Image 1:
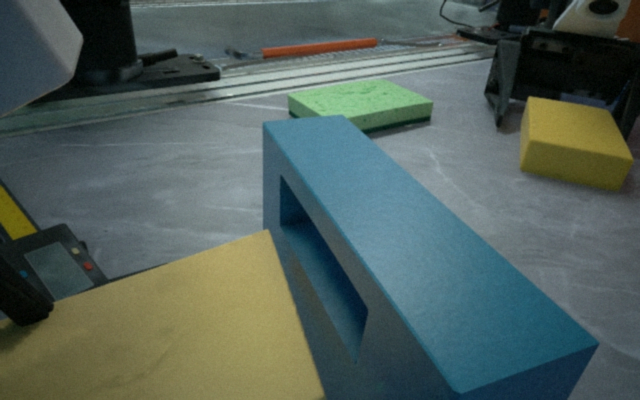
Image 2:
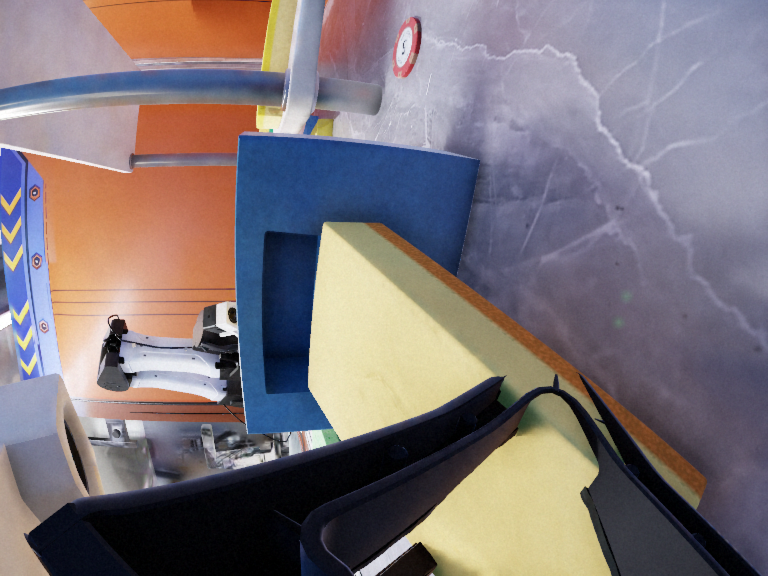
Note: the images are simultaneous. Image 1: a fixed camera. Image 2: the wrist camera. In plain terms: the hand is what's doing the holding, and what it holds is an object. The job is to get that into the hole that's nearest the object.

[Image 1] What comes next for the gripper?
Tilt the object's rear end 7° toward the top of the picture and 14° to the near side, pivoting on its leading end. Shift the object 17.0 mm toward the top of the picture and 5.6 mm to the near side. Then guide it straight in.
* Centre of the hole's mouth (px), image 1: [313, 256]
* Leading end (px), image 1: [300, 316]
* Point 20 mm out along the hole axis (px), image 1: [250, 269]
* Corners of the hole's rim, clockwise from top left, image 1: [280, 172], [368, 306], [358, 369], [279, 224]
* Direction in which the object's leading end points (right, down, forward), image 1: [0.94, -0.31, 0.13]
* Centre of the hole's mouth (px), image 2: [292, 321]
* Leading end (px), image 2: [339, 310]
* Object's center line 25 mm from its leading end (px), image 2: [374, 352]
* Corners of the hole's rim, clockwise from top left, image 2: [262, 231], [330, 233], [318, 391], [264, 394]
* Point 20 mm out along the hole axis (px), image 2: [298, 352]
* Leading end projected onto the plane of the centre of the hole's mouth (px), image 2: [336, 301]
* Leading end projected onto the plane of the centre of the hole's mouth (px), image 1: [320, 311]

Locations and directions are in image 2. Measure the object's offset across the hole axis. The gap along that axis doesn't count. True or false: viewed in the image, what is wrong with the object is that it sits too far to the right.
True

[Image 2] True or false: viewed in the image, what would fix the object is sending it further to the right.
False
